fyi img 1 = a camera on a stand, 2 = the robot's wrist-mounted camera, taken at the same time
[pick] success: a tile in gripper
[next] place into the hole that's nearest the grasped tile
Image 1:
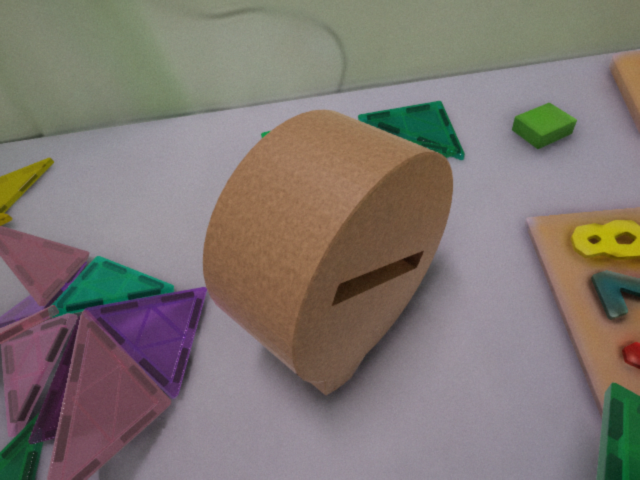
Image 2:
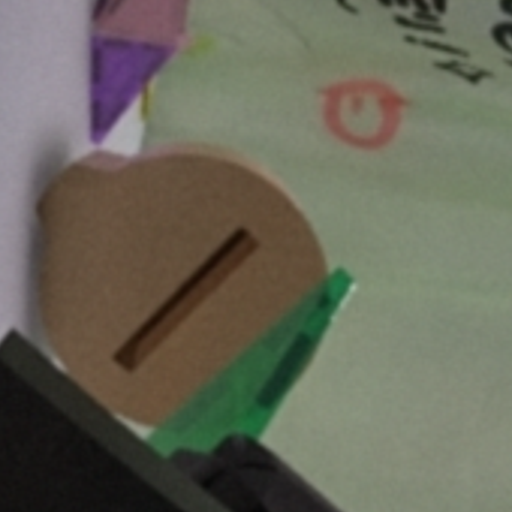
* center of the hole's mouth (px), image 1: [384, 274]
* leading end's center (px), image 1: [603, 437]
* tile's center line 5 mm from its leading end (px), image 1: [621, 448]
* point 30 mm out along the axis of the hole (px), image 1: [441, 309]
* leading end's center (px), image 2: [243, 363]
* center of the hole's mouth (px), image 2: [183, 302]
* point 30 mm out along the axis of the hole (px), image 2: [178, 329]
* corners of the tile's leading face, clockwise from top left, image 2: [146, 436], [338, 266], [352, 281], [160, 448]
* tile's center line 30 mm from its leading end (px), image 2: [243, 423]
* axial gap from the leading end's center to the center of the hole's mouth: 95.5 mm
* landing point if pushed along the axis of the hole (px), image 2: [235, 265]
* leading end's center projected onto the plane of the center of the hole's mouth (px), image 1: [356, 279]

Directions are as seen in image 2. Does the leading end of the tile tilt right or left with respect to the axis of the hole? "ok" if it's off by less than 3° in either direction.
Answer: ok

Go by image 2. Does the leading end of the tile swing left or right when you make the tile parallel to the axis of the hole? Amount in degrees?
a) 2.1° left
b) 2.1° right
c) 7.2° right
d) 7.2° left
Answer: a

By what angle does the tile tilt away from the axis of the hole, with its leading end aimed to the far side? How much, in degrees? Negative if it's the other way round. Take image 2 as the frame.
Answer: -2.4

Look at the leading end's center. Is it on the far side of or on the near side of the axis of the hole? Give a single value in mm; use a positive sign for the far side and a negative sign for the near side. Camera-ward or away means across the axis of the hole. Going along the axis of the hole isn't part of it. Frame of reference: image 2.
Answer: -16.3

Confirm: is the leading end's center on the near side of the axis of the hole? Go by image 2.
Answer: yes

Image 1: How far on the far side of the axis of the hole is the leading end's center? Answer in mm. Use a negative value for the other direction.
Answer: -24.5

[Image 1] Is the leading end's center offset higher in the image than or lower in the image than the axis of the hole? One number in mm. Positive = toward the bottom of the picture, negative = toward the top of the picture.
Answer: +8.0

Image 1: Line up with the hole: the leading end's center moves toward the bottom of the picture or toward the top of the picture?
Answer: up
